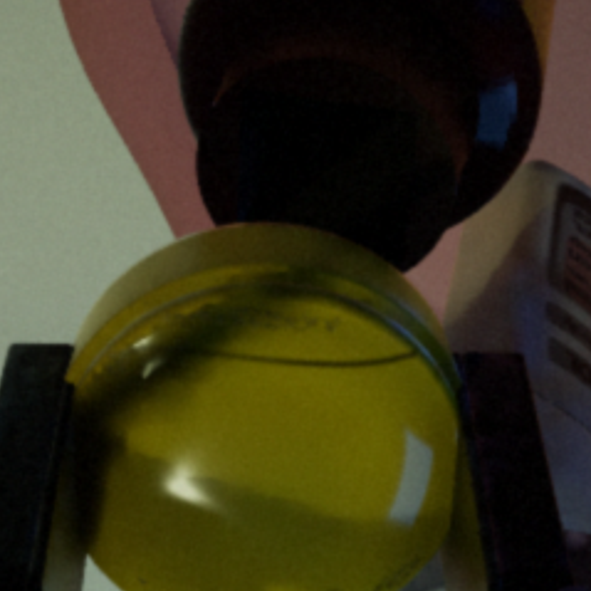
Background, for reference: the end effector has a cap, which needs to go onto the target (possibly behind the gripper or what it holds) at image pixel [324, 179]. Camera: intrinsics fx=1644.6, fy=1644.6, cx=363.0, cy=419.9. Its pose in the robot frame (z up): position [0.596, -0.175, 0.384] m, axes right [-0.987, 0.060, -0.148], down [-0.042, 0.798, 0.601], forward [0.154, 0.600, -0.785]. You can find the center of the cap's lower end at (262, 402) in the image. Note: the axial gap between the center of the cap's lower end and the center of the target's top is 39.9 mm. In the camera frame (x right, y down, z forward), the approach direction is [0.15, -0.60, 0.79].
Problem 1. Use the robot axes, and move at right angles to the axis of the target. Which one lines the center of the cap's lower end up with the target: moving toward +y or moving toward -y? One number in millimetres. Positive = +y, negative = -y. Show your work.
Move to the right ≈ -1.3 mm, along [-0.94, 0.35, 0.00]
Move away from the viewer ≈ -3.6 mm, along [0.35, 0.94, 0.00]
y: -1.3 × 0.35 + -3.6 × 0.94 = -3.8 mm
Final answer: -3.8

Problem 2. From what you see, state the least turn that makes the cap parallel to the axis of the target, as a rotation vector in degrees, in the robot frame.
[-6, 13, 0]

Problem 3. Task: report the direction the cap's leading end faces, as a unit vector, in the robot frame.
[0.22, 0.11, -0.97]

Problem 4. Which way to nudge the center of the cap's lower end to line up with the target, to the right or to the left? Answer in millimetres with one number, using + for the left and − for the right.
1.3

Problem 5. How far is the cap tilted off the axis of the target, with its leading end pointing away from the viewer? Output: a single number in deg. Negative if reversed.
10

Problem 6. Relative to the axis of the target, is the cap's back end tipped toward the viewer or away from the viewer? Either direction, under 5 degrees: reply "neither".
toward

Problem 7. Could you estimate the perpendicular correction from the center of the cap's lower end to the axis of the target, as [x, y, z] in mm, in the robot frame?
[-0.1, -3.9, 0.0]

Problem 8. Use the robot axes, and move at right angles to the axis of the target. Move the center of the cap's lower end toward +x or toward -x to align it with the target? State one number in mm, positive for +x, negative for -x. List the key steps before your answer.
Move to the right ≈ -1.3 mm, along [-0.94, 0.35, 0.00]
Move away from the viewer ≈ -3.6 mm, along [0.35, 0.94, 0.00]
x: -1.3 × -0.94 + -3.6 × 0.35 = 0.0 mm
Final answer: 0.0

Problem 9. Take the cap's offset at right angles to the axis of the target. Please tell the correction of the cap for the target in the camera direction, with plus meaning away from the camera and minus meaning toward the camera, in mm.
-3.6 mm

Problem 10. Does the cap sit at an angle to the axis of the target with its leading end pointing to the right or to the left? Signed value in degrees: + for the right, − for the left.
-10

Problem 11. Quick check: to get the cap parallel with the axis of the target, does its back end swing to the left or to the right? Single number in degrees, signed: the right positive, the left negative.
-10

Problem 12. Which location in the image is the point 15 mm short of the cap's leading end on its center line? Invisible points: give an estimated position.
(264, 480)

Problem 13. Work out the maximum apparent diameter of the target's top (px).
265 px

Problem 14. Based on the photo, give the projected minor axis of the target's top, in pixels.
228 px

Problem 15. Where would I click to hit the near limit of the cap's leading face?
(314, 228)

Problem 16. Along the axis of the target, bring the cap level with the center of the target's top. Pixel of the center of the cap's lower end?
(326, 208)
